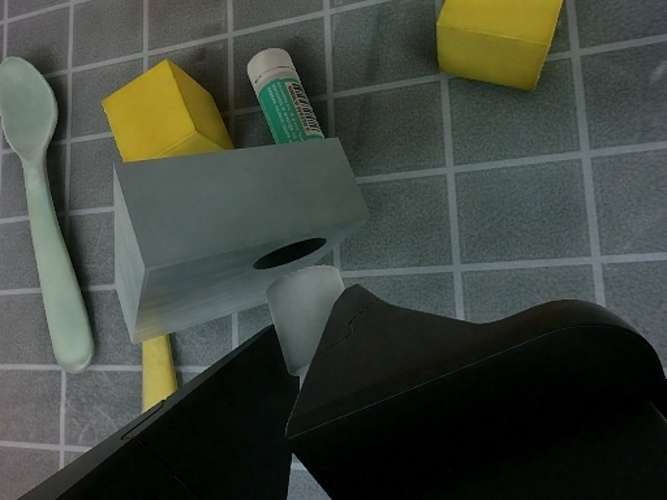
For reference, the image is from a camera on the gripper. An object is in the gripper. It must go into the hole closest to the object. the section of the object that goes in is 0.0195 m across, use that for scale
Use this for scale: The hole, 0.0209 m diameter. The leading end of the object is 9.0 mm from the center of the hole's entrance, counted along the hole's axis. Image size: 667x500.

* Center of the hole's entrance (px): (290, 254)
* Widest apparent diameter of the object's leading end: 76 px
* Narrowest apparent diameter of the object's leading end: 25 px
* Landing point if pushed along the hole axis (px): (290, 250)
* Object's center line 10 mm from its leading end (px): (313, 319)

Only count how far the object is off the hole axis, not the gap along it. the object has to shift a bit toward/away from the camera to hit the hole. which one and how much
away, 5 mm

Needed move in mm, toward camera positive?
-5 mm
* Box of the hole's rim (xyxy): [252, 237, 326, 269]

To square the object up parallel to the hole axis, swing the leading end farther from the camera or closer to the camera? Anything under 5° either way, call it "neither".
Closer
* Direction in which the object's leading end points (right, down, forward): [-0.31, -0.88, 0.37]
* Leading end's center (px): (302, 282)
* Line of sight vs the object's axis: 71.1°
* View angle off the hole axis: 77.6°
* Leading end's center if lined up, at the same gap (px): (301, 285)
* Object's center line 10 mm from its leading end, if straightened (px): (316, 319)
